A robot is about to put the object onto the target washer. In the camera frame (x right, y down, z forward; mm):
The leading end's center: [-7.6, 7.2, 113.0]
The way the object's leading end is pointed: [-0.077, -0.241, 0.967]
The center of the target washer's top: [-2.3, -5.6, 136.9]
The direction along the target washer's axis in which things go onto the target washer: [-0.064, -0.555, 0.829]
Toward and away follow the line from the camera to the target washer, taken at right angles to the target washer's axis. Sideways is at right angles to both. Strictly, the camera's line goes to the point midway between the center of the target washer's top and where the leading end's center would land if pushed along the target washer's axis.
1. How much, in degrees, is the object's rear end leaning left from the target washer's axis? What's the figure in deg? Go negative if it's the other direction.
-1
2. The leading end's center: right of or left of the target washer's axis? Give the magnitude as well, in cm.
left, 0.70 cm
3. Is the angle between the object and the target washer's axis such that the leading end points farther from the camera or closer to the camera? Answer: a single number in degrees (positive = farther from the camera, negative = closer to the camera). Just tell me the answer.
+20
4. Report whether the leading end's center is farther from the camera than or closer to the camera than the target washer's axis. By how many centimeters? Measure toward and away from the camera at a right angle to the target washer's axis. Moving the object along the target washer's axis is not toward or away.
closer, 0.28 cm
